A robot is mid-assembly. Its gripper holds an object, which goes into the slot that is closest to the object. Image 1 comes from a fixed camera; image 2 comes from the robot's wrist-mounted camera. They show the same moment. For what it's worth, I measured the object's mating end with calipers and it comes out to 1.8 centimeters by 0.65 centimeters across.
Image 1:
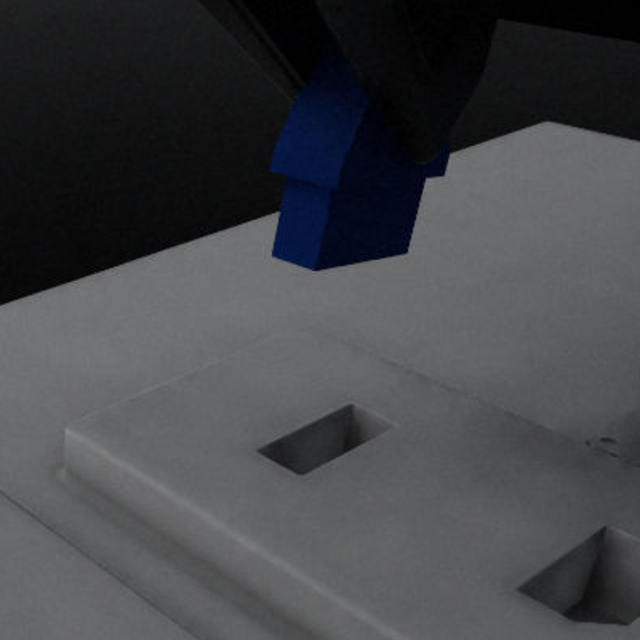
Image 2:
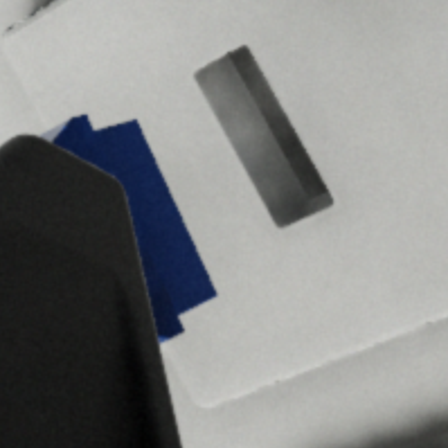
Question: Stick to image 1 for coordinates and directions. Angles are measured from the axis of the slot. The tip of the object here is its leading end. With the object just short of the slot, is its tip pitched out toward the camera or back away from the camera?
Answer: Out toward the camera
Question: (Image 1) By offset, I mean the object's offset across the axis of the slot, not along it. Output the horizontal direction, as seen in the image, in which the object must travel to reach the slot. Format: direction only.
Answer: right
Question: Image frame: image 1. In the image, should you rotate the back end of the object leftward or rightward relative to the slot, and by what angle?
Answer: Leftward, 3°
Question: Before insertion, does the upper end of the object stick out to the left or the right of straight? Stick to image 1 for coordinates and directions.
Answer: right
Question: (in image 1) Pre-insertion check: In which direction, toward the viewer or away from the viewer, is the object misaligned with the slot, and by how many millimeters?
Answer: Away from the viewer, 1.0 mm
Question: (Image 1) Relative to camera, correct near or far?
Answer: Near
